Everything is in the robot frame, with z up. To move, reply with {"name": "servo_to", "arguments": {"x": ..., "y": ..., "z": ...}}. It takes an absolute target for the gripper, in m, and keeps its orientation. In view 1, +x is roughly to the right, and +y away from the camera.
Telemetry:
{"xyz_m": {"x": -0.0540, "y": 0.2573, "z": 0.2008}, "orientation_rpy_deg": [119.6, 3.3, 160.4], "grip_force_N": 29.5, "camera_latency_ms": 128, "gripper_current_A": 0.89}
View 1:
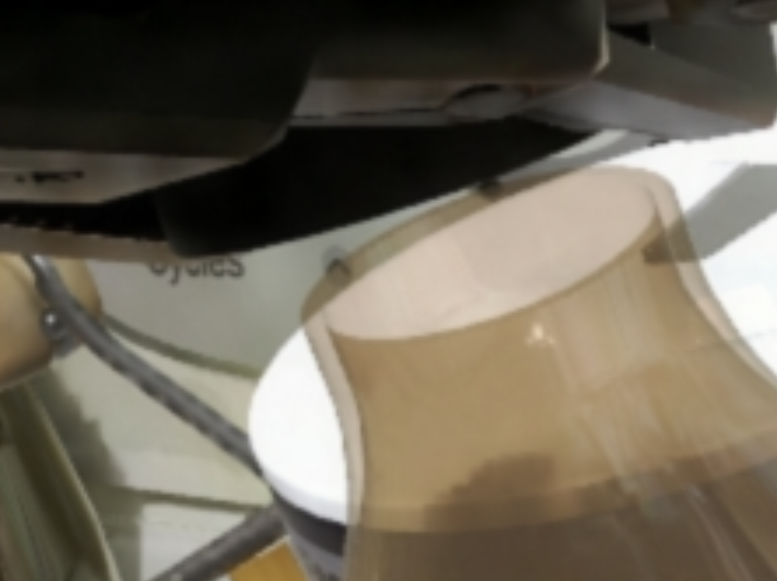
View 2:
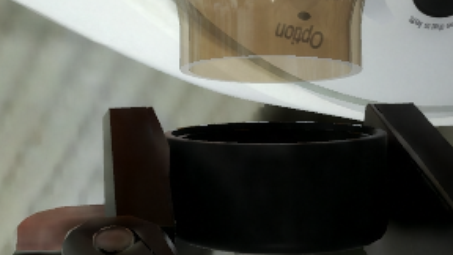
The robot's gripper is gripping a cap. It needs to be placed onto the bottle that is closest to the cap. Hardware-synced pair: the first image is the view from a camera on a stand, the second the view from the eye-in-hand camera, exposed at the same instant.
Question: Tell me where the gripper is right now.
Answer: {"x": -0.0540, "y": 0.2573, "z": 0.2008}
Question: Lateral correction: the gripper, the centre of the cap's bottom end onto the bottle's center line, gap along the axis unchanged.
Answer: {"name": "servo_to", "arguments": {"x": -0.0520, "y": 0.2681, "z": 0.2008}}
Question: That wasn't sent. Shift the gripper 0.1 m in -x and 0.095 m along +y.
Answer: {"name": "servo_to", "arguments": {"x": -0.1540, "y": 0.3523, "z": 0.2008}}
